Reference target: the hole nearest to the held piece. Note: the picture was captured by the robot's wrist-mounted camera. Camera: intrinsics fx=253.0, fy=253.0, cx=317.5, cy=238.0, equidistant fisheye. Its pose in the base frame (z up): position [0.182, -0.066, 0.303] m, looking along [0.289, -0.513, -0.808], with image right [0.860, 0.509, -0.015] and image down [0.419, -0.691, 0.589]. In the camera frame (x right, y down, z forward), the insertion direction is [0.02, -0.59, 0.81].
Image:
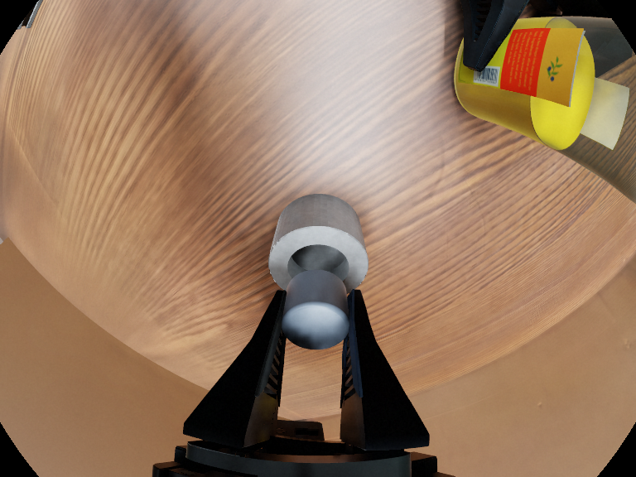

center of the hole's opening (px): (318, 268)
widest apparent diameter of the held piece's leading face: 60 px
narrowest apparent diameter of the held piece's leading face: 47 px
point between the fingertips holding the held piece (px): (316, 295)
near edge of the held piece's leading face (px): (316, 269)
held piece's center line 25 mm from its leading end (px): (315, 328)
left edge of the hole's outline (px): (287, 268)
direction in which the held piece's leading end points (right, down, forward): [0.01, -0.43, 0.90]
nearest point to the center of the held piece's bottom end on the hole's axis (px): (317, 295)
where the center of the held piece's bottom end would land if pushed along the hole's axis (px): (317, 268)

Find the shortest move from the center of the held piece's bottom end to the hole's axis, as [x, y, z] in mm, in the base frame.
[0.8, 0.1, 0.0]

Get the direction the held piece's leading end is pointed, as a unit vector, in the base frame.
[0.09, -0.16, -0.98]

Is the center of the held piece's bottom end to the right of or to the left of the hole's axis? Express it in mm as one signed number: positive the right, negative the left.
-0.7

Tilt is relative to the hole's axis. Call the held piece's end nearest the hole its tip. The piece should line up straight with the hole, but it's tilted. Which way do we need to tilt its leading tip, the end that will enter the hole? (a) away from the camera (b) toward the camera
b

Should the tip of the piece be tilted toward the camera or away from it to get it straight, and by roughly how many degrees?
Toward the camera, 11°
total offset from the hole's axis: 0.8 mm
